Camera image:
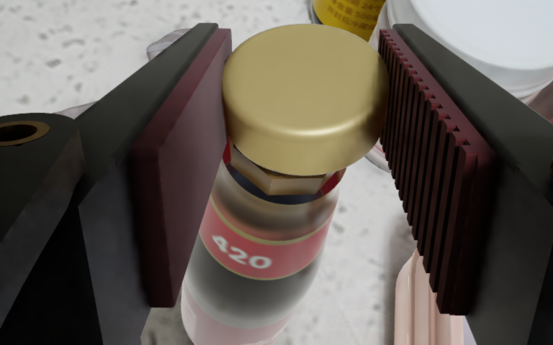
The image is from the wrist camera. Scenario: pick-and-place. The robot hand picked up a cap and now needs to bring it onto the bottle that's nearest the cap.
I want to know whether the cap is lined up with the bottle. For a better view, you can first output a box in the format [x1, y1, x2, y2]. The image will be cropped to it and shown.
[140, 0, 430, 290]
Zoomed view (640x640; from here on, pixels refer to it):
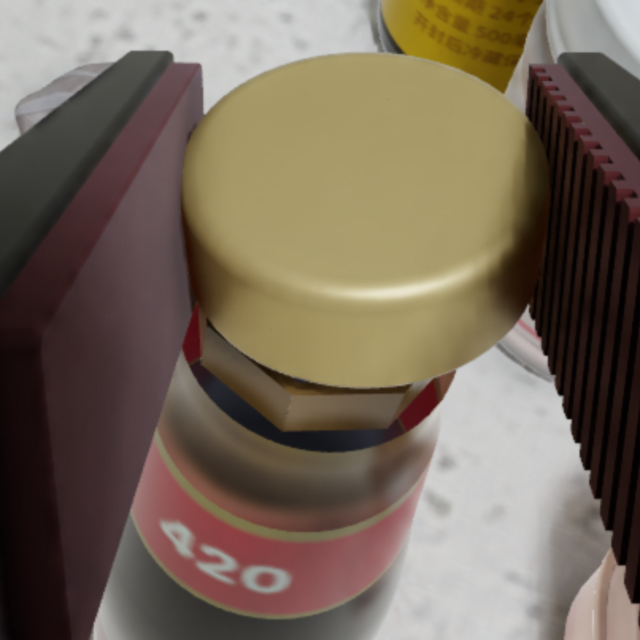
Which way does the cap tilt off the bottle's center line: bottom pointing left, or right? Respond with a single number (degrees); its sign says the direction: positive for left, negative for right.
-12
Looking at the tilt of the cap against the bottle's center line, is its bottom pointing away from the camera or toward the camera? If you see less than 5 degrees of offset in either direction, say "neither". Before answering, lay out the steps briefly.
Bottom at [362, 254]
10 mm back along its center line: [364, 175]
If it were straight, that would be at [382, 193]
The difference has a component of 14.2 px away from the camera
At about 9.0 px/mm, that's 14.2 / 9.0 = 1.6 mm
Its top leans asin(1.6 / 10) = 9° that way, so its bottom points toward the camera
Final answer: Toward
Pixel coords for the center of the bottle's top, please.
[335, 276]
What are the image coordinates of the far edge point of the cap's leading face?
[403, 144]
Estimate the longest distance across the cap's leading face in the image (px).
349 px
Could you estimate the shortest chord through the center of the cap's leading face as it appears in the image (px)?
249 px
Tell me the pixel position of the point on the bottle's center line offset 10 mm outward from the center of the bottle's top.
[353, 219]
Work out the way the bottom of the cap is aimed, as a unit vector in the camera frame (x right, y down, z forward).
[0.02, 0.63, 0.78]
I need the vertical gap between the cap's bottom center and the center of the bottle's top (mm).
4.8 mm
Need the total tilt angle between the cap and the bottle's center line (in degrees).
15 degrees
